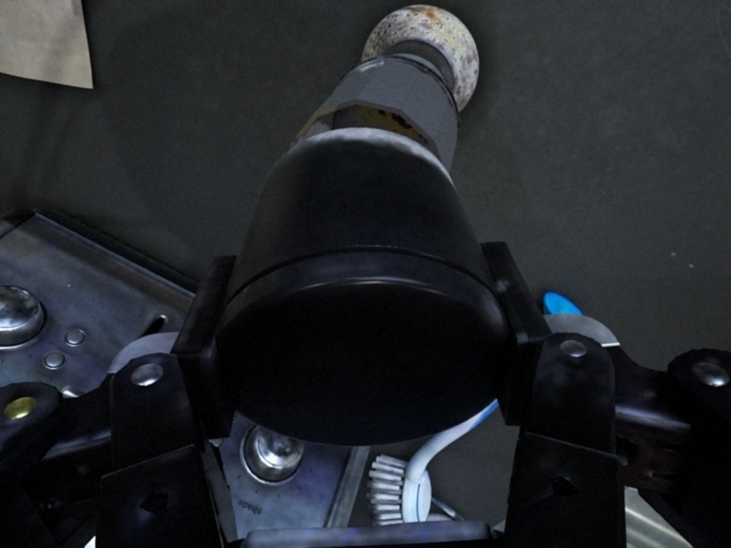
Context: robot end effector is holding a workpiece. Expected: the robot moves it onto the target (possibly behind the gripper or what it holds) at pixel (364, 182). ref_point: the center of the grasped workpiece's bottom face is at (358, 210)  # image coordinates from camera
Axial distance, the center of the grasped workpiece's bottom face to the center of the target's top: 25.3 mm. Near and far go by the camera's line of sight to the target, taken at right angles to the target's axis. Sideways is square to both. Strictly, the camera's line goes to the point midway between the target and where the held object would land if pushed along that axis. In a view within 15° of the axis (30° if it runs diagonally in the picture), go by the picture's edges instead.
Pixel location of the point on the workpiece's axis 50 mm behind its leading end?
(360, 376)
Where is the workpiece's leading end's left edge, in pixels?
(262, 182)
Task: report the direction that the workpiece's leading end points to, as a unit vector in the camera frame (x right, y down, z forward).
[-0.02, -0.74, 0.68]
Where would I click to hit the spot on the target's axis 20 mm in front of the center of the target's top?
(349, 212)
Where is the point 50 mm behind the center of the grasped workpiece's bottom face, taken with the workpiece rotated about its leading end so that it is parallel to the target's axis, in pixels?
(298, 332)
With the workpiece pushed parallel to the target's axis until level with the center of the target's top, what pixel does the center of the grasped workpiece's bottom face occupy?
(376, 171)
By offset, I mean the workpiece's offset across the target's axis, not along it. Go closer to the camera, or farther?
Farther.
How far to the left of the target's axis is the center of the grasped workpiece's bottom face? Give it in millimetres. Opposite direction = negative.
-2
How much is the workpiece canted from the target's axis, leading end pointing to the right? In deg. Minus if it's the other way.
-17
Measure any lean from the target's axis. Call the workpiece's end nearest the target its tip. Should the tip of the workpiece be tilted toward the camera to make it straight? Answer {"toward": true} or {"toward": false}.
{"toward": false}
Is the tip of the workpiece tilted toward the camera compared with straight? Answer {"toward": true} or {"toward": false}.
{"toward": true}
